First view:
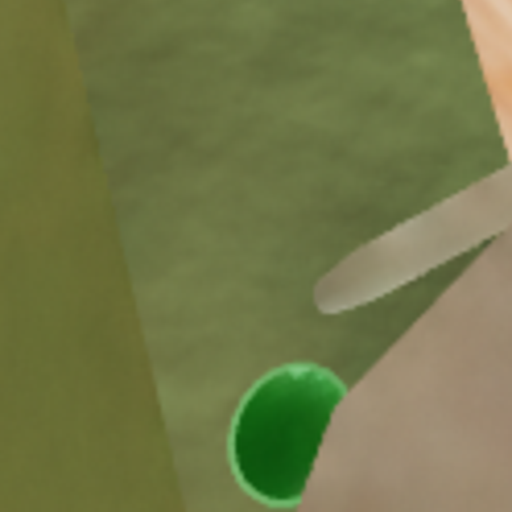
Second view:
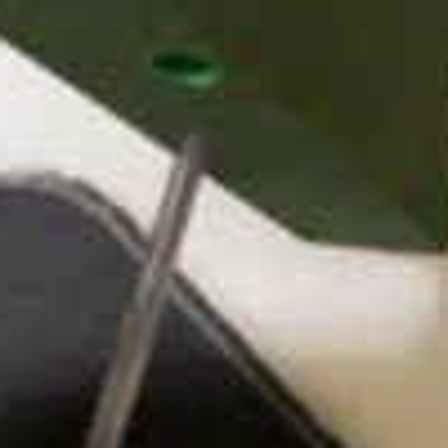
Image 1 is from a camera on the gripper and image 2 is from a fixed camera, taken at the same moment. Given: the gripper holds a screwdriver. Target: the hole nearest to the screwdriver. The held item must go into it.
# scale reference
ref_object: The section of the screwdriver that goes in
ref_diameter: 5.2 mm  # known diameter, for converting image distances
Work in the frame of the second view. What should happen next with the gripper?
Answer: Move the screwdriver 3.1 mm left and 5.6 mm towards the camera. Then guide it straight in.

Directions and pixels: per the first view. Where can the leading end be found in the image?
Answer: (316, 301)

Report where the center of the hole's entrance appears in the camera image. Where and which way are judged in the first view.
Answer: (293, 433)

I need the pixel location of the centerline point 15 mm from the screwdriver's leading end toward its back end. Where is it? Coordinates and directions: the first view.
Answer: (471, 216)

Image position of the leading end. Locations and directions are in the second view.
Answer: (200, 125)

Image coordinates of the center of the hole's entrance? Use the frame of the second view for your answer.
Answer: (184, 68)

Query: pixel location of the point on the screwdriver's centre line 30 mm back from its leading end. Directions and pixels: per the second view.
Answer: (112, 411)

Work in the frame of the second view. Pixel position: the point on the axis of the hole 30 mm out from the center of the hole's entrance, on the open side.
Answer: (96, 372)

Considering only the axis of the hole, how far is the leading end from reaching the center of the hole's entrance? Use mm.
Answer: 3.3 mm

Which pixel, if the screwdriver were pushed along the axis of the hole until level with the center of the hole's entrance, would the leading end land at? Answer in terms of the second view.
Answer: (208, 96)

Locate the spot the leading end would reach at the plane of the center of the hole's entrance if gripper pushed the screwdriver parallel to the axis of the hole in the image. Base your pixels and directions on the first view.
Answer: (285, 318)

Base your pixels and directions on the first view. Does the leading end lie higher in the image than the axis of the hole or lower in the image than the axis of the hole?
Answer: higher

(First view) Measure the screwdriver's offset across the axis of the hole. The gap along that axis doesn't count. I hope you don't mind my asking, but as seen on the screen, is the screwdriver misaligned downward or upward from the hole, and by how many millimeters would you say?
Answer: Upward, 6.2 mm
